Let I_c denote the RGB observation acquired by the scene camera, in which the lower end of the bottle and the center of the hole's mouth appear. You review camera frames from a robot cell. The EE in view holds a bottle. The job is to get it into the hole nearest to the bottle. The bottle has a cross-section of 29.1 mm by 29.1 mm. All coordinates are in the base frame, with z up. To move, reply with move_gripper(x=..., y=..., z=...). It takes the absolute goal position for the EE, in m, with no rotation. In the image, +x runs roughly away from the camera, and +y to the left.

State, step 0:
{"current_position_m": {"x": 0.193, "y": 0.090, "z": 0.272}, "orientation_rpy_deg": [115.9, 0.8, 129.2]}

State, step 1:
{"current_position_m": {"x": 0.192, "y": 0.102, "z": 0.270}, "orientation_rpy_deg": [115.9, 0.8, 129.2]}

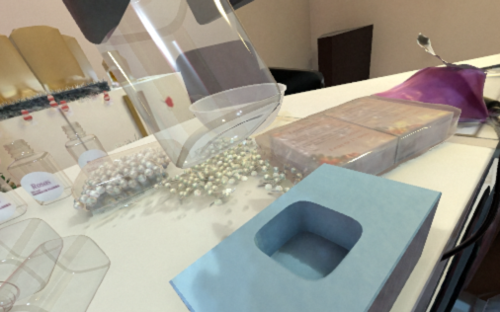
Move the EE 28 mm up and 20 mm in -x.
move_gripper(x=0.172, y=0.102, z=0.298)
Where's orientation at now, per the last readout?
[115.9, 0.8, 129.2]
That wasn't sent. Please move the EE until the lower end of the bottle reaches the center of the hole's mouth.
move_gripper(x=0.190, y=0.085, z=0.232)
